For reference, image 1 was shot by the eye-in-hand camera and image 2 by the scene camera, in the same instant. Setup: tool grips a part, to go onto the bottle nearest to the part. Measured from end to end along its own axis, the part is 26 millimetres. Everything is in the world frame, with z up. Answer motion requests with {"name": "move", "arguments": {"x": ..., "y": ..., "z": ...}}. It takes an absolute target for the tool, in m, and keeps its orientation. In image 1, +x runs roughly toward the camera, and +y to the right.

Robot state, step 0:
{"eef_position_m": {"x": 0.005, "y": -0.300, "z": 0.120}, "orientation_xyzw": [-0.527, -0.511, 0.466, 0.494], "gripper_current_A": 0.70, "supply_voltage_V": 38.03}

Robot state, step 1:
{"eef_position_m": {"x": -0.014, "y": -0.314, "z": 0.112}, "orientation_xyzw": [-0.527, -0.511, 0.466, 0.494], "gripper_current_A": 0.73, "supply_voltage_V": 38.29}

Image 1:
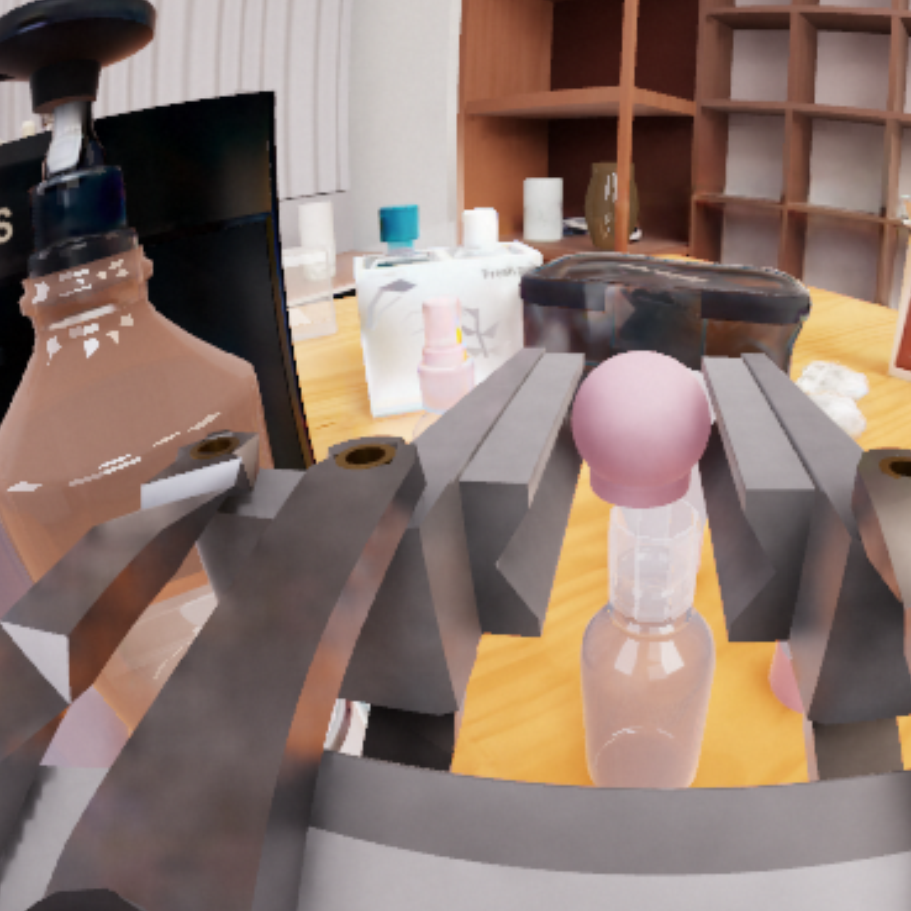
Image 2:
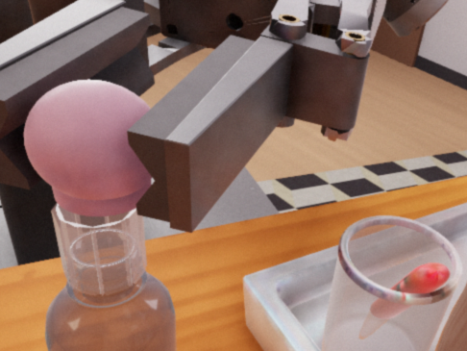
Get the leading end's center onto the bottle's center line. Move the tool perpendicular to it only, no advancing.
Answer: {"name": "move", "arguments": {"x": -0.012, "y": -0.311, "z": 0.112}}
